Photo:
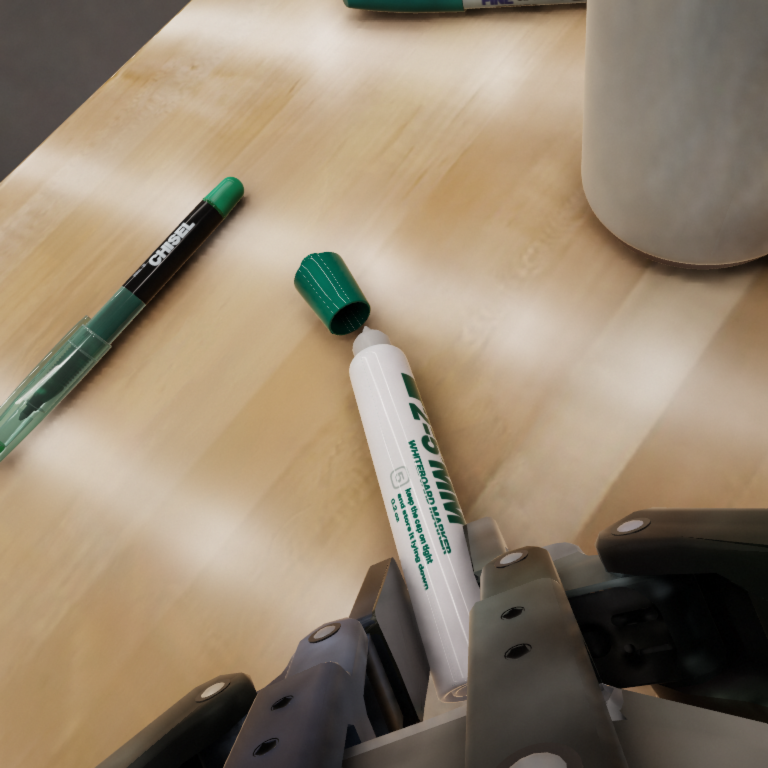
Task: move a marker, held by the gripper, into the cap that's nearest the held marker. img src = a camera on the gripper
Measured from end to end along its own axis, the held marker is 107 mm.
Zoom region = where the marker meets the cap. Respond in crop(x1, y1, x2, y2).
crop(310, 260, 510, 460)
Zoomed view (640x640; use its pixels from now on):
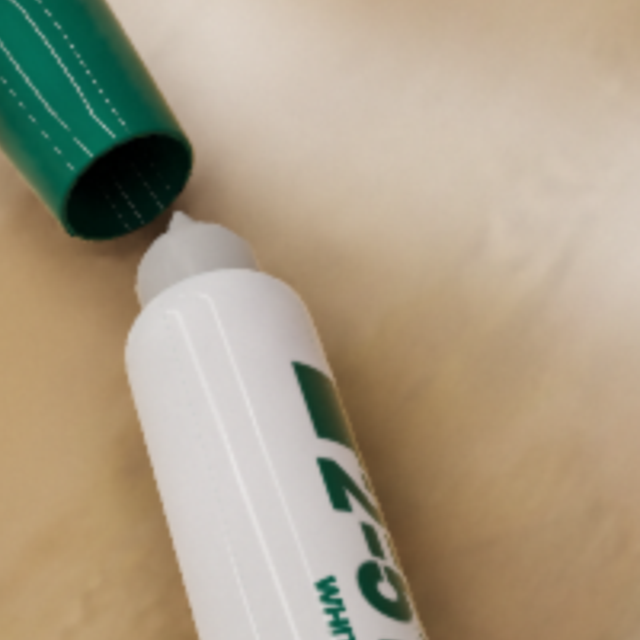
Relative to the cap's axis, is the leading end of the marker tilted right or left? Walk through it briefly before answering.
Leading end at (178, 215)
30 mm back along its center line: (253, 452)
If it were straight, that would be at (339, 444)
The difference has a component of 74.7 px left
At about 11.25 px/mm, that's 74.7 / 11.25 = 6.6 mm
Its back end leans asin(6.6 / 30) = 13° that way, so its leading end points right
Answer: right
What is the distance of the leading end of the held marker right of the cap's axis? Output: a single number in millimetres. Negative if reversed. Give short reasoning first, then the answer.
Leading end at (178, 215), cap at (128, 187)
Gap along the axis ≈ 5.1 mm
Pushed straight in, it lands at (152, 179)
Its miss has a component of 24.5 px right
Scale that way ≈ 10.21 px/mm
Offset = 24.5 / 10.21 = 2.4 mm
Answer: 2.4
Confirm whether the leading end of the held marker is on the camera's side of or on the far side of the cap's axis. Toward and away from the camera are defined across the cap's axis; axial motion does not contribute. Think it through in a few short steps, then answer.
Leading end at (178, 215), cap at (128, 187)
Gap along the axis ≈ 5.1 mm
Pushed straight in, it lands at (152, 179)
Its miss has a component of 7.6 px away from the camera
Scale that way ≈ 5.82 px/mm
Offset = 7.6 / 5.82 = 1.3 mm
Answer: far side
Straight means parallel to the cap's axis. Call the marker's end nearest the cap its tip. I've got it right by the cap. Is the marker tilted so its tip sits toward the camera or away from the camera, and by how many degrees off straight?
Tip away from the camera, 12°
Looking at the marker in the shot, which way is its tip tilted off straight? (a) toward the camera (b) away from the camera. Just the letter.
b
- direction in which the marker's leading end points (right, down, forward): [-0.24, -0.75, 0.62]
